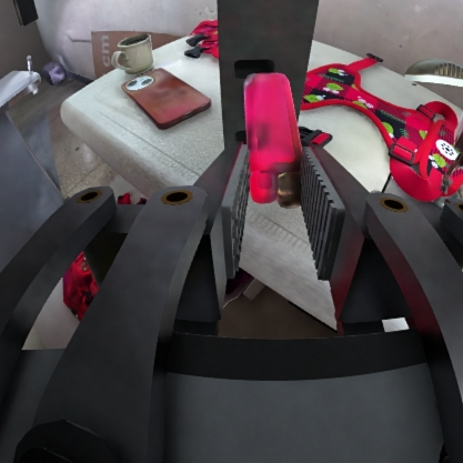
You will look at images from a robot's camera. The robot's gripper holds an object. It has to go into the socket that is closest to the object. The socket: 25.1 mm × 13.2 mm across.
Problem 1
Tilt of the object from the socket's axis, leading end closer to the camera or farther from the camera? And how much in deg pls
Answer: 14° closer

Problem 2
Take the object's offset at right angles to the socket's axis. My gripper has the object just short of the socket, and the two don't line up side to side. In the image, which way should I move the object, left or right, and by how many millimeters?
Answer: Left, 5 mm

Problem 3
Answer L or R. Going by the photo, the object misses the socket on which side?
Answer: R

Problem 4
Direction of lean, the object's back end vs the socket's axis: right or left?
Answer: Left

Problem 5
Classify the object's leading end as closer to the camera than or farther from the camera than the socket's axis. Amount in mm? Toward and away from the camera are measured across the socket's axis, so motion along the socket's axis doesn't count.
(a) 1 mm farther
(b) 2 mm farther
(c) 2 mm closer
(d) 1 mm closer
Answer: c

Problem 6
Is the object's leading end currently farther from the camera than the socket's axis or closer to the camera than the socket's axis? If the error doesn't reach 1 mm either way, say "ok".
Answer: Closer

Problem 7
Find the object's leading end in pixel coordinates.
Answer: (265, 78)

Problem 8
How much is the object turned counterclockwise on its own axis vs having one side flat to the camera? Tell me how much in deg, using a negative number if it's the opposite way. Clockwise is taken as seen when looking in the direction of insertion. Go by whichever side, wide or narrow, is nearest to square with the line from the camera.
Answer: -8

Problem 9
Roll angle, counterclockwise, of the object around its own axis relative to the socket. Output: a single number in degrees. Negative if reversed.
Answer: 3

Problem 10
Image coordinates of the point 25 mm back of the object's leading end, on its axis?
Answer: (269, 111)

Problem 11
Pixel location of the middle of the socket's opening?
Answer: (253, 68)

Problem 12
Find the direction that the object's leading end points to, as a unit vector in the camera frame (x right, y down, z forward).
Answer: [-0.09, -0.95, 0.29]

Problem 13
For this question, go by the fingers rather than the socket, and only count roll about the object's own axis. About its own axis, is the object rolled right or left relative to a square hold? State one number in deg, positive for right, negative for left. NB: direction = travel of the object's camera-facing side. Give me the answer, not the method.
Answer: 1

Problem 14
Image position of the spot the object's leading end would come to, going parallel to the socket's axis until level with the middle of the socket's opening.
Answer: (260, 63)

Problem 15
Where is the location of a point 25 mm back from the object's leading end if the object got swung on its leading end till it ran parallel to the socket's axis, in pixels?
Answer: (272, 101)
